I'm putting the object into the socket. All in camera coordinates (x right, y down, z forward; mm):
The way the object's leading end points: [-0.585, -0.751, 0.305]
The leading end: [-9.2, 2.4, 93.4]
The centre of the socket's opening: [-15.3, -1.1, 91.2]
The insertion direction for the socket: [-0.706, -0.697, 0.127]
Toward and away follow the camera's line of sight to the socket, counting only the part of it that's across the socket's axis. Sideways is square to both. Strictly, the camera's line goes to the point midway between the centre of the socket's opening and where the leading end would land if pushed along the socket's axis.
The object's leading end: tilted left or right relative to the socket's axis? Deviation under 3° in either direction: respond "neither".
right

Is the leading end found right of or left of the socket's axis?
right

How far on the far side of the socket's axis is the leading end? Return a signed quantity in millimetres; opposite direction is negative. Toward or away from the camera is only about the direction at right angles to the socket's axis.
2.8

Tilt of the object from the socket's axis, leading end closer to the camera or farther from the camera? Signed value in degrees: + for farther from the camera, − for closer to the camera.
10
